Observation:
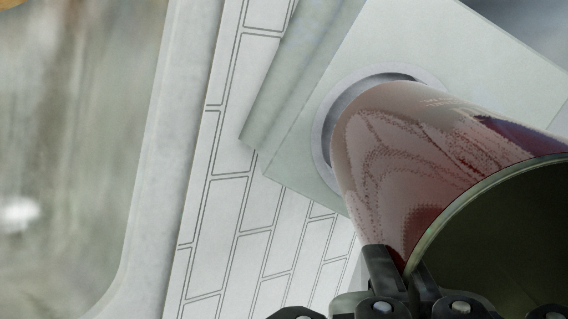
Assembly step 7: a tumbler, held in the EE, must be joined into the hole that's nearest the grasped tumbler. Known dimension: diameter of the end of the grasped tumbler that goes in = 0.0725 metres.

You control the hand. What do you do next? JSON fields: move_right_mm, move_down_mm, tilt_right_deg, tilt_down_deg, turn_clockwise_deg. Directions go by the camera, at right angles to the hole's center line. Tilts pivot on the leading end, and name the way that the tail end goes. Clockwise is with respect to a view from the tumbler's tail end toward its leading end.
{"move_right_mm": 2.3, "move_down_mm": 2.8, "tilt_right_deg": -1, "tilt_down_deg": -1, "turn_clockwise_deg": 0}
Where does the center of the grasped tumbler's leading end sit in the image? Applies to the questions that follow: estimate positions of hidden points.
[394, 145]
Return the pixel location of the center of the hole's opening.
[385, 137]
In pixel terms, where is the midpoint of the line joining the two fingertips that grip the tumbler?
[385, 272]
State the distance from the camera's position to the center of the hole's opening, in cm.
31.3 cm
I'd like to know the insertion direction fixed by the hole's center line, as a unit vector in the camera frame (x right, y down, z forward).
[-0.10, -0.32, 0.94]
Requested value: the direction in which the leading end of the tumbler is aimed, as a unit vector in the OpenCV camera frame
[-0.12, -0.34, 0.93]
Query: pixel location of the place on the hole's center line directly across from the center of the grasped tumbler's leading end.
[398, 150]
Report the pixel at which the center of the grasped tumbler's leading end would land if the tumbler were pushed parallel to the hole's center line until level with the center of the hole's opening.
[381, 132]
